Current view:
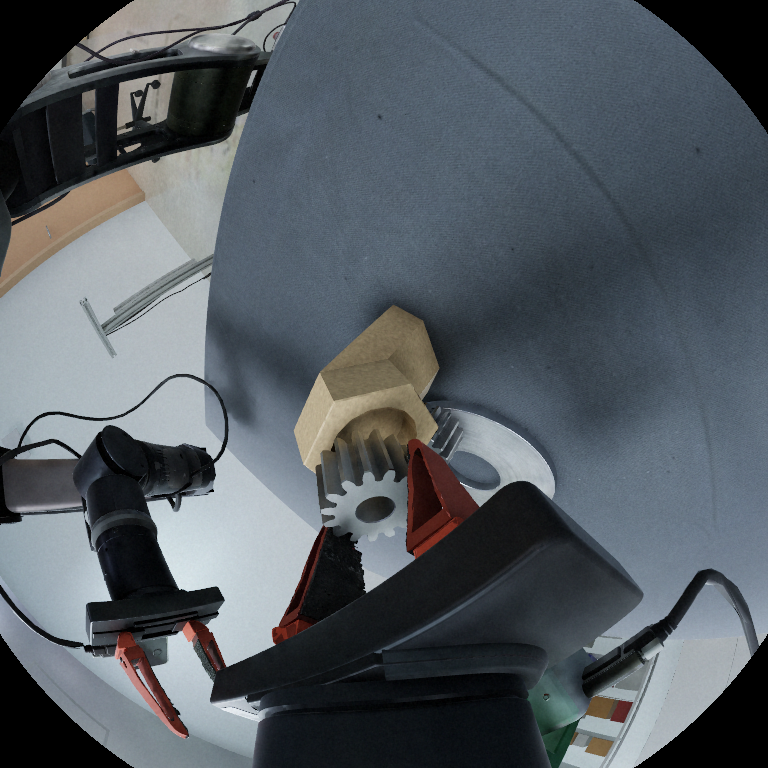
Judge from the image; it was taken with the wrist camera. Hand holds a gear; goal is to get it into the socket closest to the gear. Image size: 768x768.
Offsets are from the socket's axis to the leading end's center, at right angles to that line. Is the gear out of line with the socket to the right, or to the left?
left

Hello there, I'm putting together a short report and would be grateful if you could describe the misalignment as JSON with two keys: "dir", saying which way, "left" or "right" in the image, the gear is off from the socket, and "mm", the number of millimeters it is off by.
{"dir": "left", "mm": 10}

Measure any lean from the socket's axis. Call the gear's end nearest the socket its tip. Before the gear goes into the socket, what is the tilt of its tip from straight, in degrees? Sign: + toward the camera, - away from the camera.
-7°

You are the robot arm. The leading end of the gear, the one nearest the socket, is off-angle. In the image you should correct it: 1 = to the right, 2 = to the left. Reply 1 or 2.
2
